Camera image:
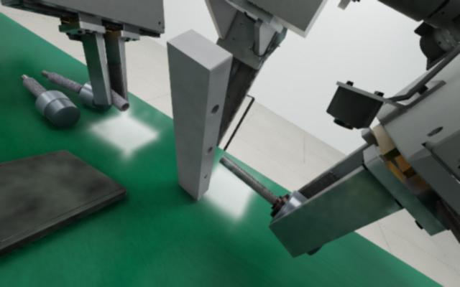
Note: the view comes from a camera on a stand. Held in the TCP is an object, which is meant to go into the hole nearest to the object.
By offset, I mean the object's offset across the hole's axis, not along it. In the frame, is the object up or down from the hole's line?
It's up from the line in the frame.
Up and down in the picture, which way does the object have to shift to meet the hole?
Down
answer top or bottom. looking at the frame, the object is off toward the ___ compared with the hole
top
